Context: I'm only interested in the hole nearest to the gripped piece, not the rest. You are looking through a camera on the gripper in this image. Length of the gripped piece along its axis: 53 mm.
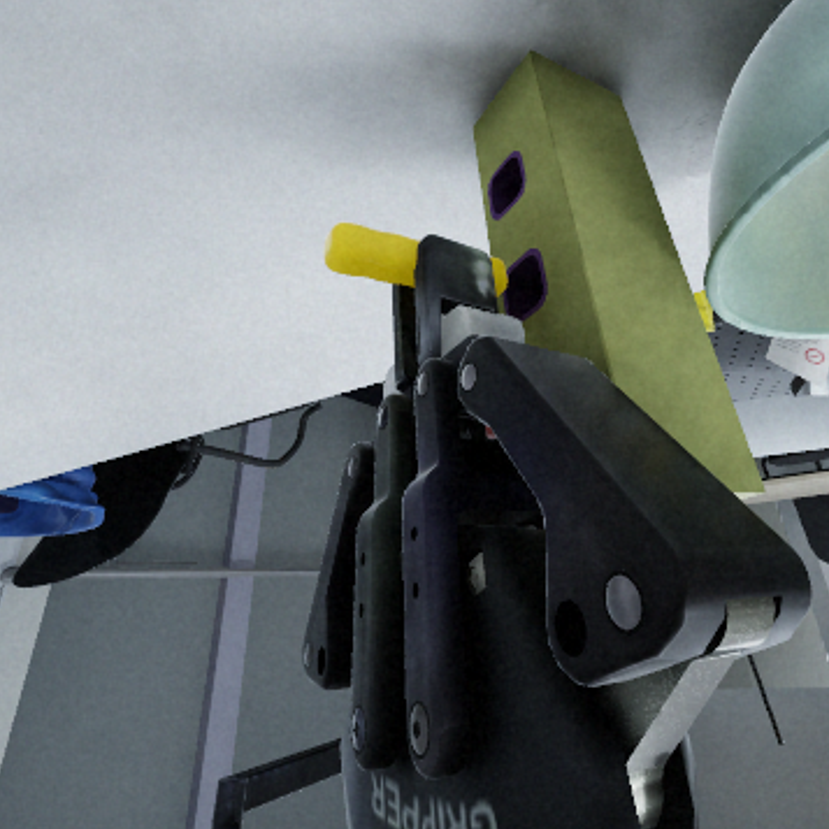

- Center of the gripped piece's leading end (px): (499, 281)
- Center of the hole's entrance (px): (523, 287)
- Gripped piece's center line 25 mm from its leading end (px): (425, 265)
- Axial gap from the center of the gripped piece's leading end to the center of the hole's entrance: 6.9 mm
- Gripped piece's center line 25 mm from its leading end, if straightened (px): (426, 263)
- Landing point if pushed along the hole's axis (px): (518, 286)

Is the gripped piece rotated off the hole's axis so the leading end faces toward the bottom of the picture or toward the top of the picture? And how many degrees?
1° up
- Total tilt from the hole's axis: 1°
